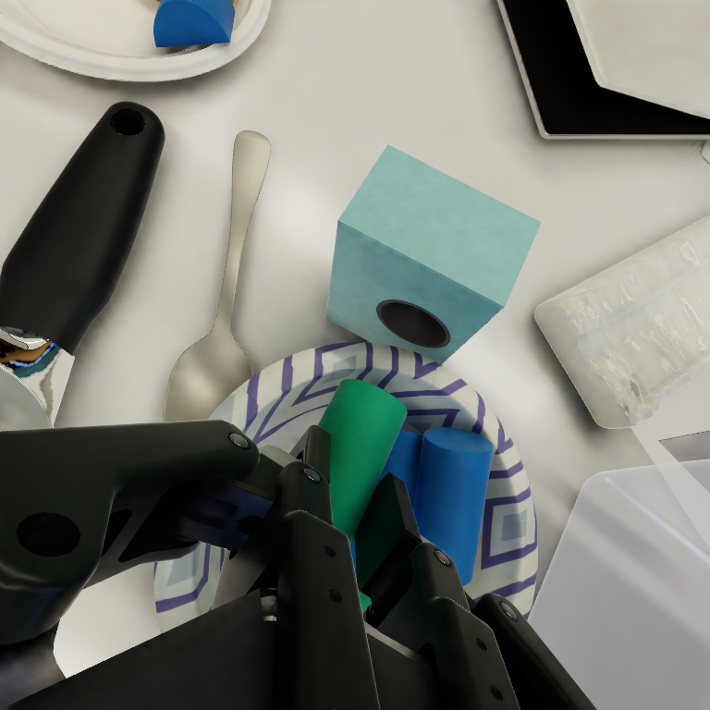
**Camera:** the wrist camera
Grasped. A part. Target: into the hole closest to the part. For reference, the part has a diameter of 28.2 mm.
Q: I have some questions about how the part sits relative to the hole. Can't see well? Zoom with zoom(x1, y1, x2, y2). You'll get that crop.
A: zoom(260, 230, 550, 520)
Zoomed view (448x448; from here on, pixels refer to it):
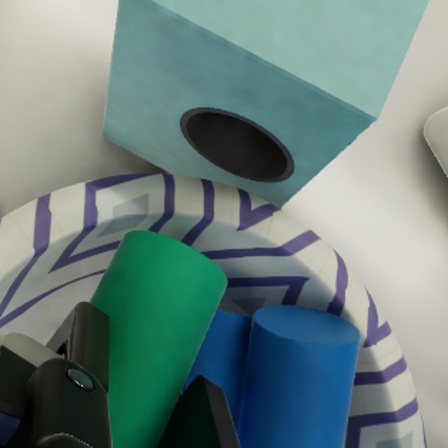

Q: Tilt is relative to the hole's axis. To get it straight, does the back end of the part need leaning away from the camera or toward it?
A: Away from the camera

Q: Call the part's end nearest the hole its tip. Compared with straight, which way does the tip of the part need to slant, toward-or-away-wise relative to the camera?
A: Toward the camera

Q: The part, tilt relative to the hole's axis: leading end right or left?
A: left

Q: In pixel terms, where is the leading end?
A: (175, 260)

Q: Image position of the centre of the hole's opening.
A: (235, 146)

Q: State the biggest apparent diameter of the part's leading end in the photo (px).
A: 114 px

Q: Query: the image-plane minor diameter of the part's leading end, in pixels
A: 37 px

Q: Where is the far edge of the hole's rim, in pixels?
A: (224, 167)

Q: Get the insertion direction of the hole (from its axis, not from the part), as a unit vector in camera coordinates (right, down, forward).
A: [0.46, -0.82, 0.33]

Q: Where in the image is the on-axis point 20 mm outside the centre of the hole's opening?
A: (203, 209)

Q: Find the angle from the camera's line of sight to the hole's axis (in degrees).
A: 63°

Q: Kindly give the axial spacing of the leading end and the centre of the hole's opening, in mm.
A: 35.2 mm

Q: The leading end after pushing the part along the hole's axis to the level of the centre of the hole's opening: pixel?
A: (234, 146)
